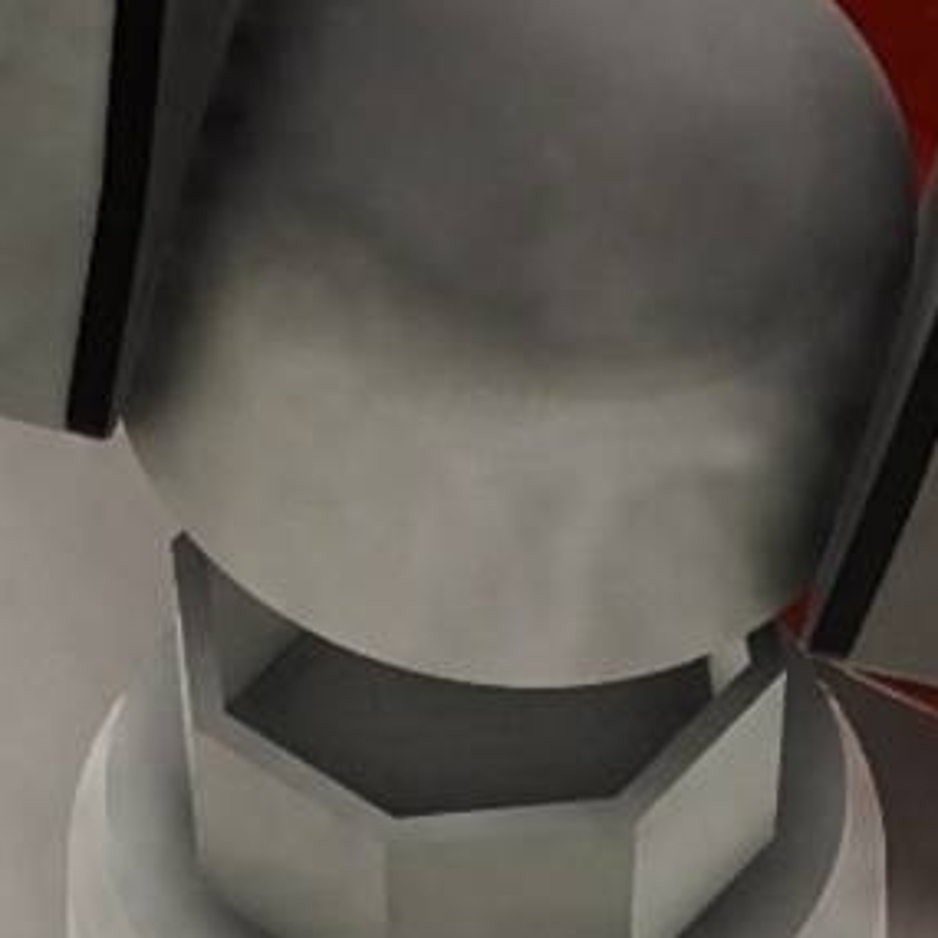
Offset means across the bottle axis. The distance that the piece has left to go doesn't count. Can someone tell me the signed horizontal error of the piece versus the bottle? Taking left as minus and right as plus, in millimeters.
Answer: +1.1 mm
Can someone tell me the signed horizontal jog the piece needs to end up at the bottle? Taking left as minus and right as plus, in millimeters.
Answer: -1.1 mm
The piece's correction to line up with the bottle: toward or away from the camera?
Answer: Toward
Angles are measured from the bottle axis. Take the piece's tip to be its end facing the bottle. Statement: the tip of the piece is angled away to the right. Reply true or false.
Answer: false
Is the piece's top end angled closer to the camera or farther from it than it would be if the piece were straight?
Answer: It's angled closer to the camera.
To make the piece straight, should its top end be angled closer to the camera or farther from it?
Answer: It should be angled farther from the camera.
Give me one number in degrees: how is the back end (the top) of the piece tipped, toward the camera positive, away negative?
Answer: +6°
